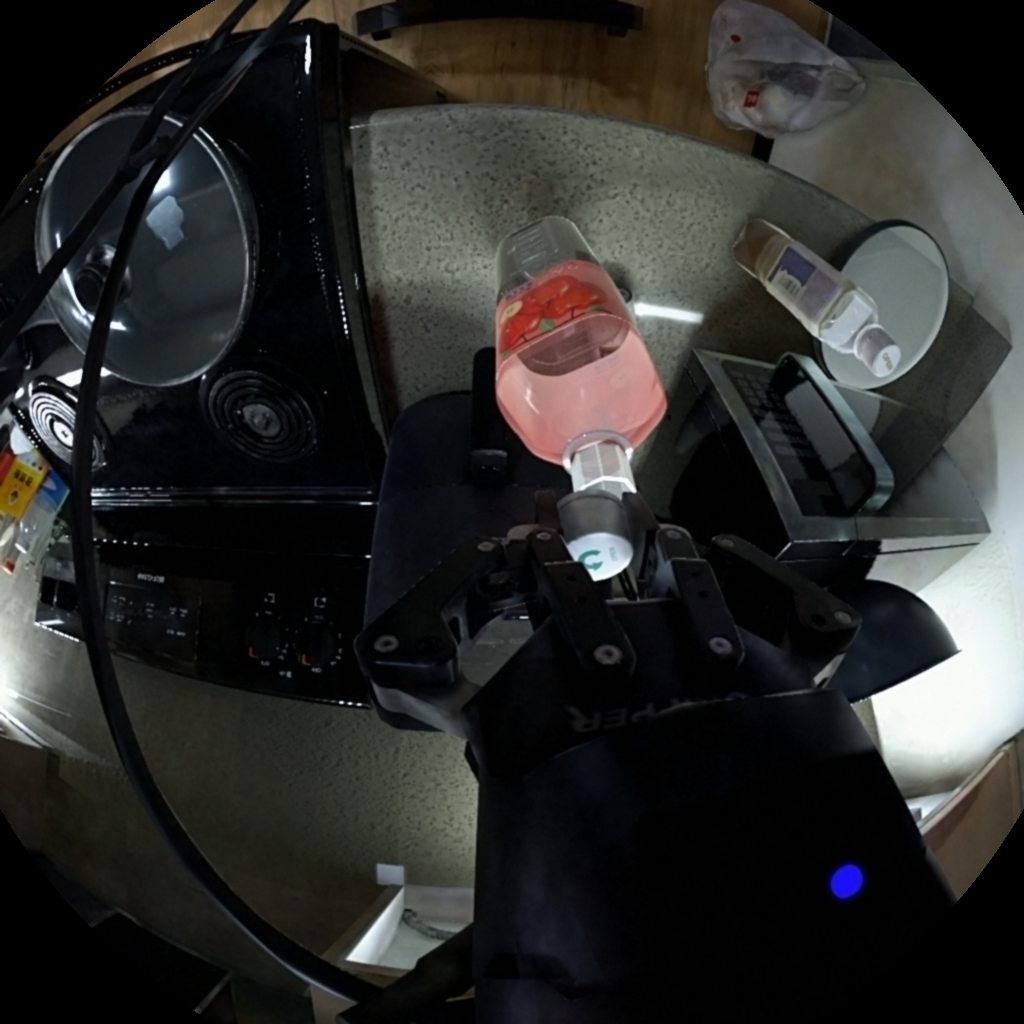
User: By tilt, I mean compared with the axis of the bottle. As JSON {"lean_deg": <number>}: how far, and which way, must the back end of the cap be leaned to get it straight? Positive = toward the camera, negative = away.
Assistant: {"lean_deg": -9}

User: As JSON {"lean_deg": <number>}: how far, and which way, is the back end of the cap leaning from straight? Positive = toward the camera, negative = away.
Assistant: {"lean_deg": 9}

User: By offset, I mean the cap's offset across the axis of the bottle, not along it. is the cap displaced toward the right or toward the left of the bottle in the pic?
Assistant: toward the left

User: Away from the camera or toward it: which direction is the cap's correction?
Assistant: Toward the camera.
